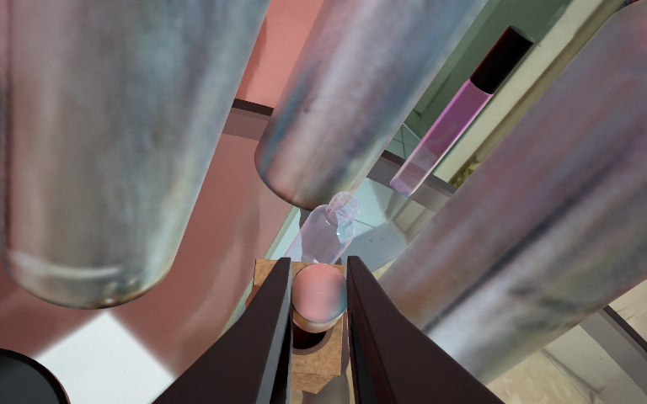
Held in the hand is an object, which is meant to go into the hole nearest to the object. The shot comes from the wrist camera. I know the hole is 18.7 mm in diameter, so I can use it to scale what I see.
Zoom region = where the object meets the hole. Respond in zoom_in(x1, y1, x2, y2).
zoom_in(240, 230, 370, 360)
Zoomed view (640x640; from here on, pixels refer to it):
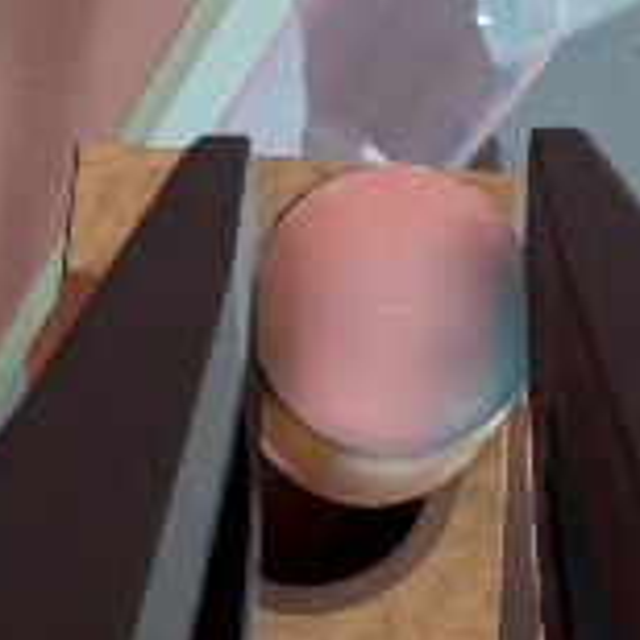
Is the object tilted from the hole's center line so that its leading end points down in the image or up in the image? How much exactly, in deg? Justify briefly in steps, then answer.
Leading end at [369, 373]
20 mm back along its center line: [393, 312]
If it were straight, that would be at [383, 321]
The difference has a component of 8.6 px up in the image
At about 17.83 px/mm, that's 8.6 / 17.83 = 0.5 mm
Its tail end leans asin(0.5 / 20) = 1° that way, so its leading end points down in the image
Final answer: Down, 1°
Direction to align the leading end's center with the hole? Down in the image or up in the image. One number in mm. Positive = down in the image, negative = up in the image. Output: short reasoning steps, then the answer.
Leading end at [369, 373], hole at [306, 449]
Gap along the axis ≈ 17.8 mm
Pushed straight in, it lands at [360, 410]
Its miss has a component of 39.0 px up in the image
Scale that way ≈ 14.25 px/mm
Offset = 39.0 / 14.25 = 2.7 mm
Final answer: 2.7
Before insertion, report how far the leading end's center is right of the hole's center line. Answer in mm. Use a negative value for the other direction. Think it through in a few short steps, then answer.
Leading end at [369, 373], hole at [306, 449]
Gap along the axis ≈ 17.8 mm
Pushed straight in, it lands at [360, 410]
Its miss has a component of 53.5 px right
Scale that way ≈ 14.01 px/mm
Offset = 53.5 / 14.01 = 3.8 mm
Final answer: 3.8
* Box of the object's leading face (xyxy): [240, 246, 498, 506]
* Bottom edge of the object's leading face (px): [369, 506]
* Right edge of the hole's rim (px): [437, 449]
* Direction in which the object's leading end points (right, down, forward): [-0.08, 0.38, 0.92]
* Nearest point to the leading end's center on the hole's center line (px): [309, 416]
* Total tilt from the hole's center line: 2°
